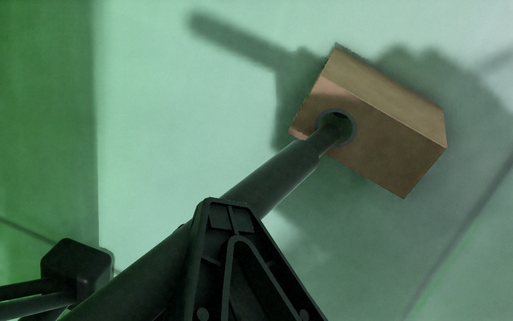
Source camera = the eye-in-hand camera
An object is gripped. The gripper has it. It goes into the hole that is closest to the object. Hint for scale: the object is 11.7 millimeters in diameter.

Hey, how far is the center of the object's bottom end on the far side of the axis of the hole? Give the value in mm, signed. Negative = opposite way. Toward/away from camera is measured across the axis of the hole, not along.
1.7
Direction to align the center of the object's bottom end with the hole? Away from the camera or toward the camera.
toward
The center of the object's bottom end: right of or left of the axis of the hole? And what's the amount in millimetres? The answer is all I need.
left, 1.0 mm
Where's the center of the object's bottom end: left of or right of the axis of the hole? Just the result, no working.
left
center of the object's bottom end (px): (330, 132)
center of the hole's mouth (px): (335, 128)
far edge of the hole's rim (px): (330, 142)
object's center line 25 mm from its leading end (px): (300, 158)
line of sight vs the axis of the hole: 26°
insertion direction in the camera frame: [0.28, -0.47, 0.84]
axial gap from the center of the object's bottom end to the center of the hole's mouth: 1.2 mm
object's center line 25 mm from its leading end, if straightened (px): (319, 165)
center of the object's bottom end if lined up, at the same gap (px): (335, 129)
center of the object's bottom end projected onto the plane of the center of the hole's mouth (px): (331, 131)
